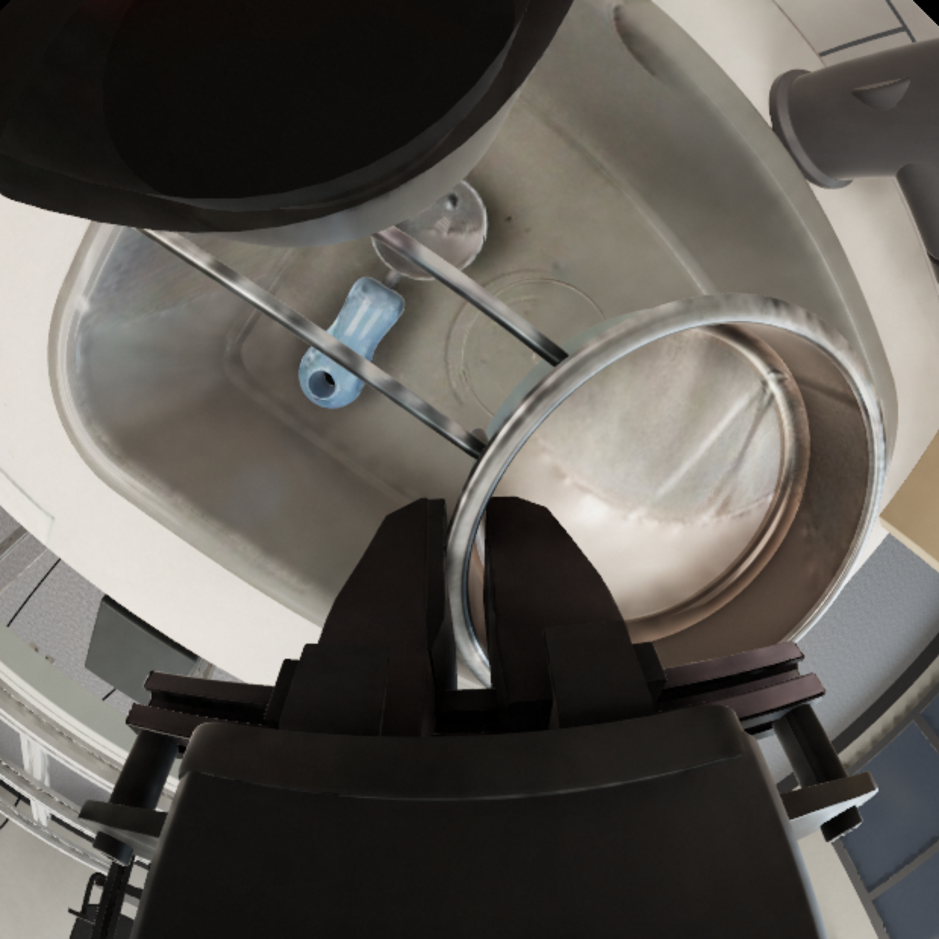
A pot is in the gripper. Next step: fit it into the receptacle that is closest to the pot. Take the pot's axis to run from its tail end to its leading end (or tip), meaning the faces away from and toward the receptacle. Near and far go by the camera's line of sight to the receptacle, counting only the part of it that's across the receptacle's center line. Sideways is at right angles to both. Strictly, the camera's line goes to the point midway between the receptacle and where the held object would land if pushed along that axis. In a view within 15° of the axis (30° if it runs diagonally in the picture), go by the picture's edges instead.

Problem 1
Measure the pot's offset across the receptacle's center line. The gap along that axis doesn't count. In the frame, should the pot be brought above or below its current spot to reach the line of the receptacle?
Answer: Above
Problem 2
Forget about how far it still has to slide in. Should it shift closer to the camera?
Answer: Yes
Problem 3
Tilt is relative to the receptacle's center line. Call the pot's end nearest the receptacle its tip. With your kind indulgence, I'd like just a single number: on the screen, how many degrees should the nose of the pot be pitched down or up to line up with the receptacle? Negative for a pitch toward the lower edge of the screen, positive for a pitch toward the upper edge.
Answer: -3°
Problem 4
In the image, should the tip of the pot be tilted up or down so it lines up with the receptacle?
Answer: down
